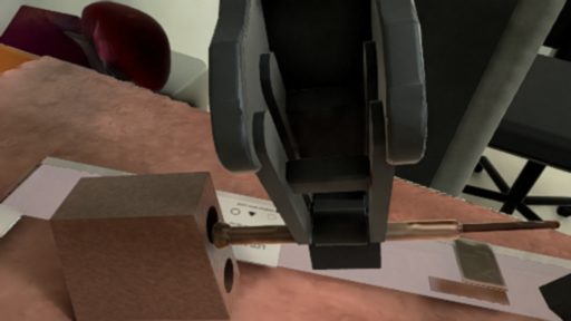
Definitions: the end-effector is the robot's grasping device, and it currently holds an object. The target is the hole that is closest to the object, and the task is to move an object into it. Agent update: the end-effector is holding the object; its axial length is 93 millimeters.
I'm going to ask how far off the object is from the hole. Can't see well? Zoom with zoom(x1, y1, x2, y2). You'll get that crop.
zoom(160, 180, 290, 310)
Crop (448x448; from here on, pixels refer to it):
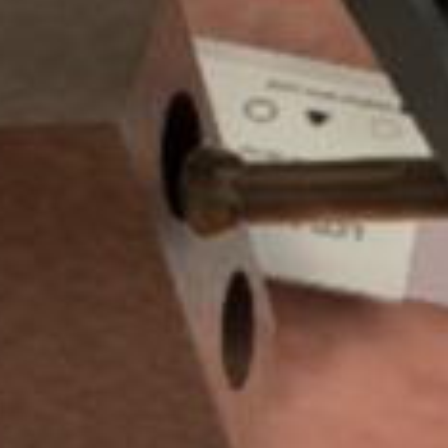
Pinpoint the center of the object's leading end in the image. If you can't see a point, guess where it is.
[193, 191]
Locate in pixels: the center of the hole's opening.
[183, 155]
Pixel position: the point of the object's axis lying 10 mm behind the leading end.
[306, 188]
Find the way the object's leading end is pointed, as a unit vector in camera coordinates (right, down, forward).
[-0.99, 0.06, 0.16]
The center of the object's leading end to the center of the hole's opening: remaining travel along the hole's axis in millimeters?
1 mm
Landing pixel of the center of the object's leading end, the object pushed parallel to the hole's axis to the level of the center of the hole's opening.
[182, 192]
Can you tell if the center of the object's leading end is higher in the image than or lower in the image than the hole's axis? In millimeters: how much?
3 mm lower
